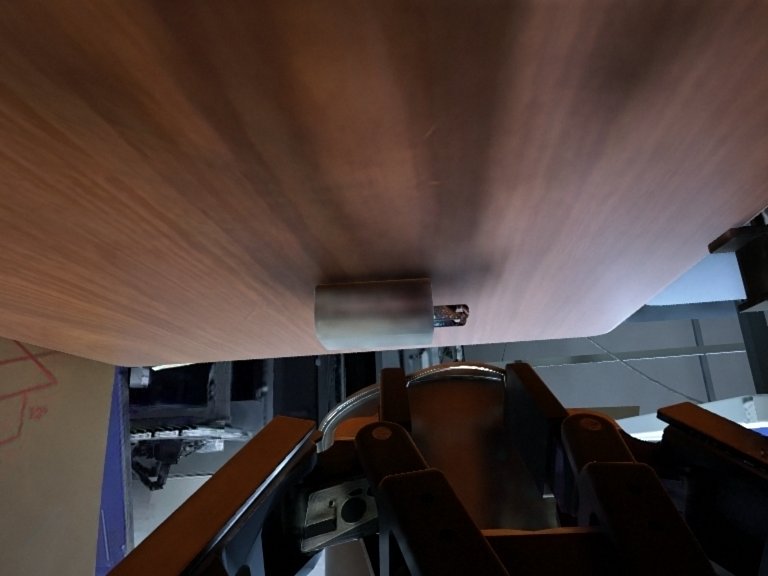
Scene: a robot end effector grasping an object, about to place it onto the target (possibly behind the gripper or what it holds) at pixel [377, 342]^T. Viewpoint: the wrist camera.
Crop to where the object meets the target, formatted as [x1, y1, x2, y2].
[220, 166, 630, 576]
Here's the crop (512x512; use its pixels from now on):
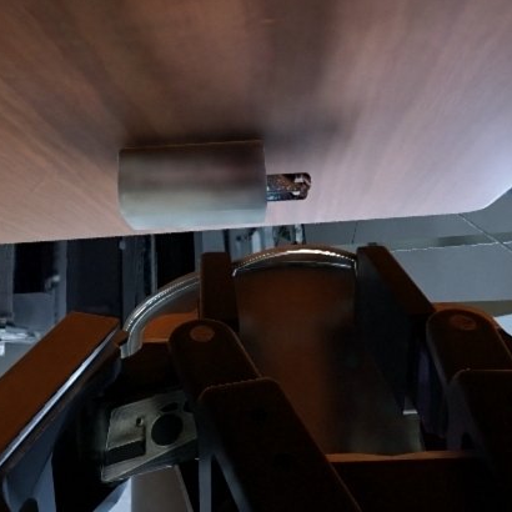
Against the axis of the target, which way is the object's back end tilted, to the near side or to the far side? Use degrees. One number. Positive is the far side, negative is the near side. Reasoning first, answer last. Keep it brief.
If it were straight, the object would be seen about 88° from end-on
It's seen about 64° from end-on
Its back end leans 88 - 64 = 24° to the near side, so its leading end points to the far side
Answer: -24
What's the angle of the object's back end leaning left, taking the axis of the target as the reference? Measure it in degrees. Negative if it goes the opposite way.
-2
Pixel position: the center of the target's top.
x=196, y=220
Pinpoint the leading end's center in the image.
x=271, y=335
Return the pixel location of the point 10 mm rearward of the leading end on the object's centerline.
x=276, y=365
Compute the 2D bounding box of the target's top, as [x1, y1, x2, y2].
[118, 206, 268, 231]
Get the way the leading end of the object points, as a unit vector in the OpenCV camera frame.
[-0.06, -0.75, 0.66]
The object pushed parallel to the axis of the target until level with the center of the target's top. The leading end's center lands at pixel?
x=263, y=216
